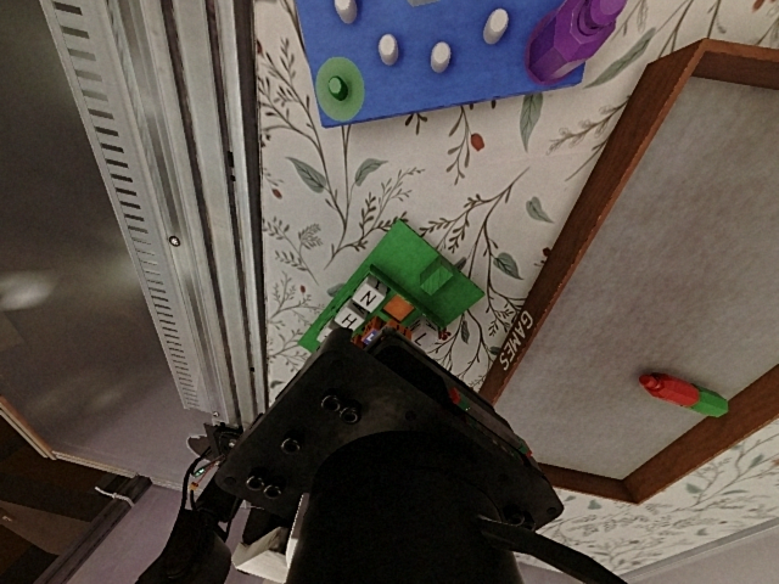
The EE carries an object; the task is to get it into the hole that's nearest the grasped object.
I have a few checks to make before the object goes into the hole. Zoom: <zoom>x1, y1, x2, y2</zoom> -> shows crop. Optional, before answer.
<zoom>320, 240, 450, 370</zoom>
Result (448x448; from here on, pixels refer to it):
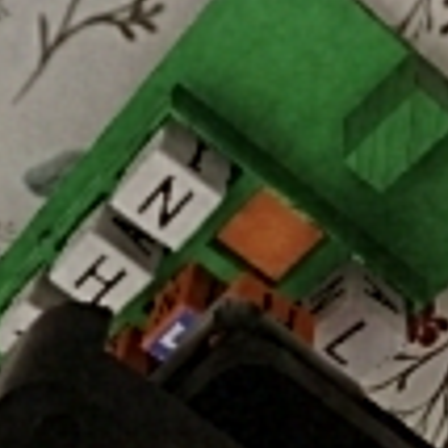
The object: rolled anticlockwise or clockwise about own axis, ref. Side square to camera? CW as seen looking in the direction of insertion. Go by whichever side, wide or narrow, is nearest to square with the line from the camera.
clockwise
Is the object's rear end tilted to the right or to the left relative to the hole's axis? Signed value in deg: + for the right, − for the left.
-2
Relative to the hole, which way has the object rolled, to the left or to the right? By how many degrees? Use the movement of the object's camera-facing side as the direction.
left, 5°
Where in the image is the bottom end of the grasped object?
(256, 319)
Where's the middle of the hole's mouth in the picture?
(268, 243)
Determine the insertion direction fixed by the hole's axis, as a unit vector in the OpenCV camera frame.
[0.12, -0.47, 0.88]
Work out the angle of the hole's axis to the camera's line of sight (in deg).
33°
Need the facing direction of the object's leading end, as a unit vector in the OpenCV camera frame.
[0.15, -0.49, 0.86]
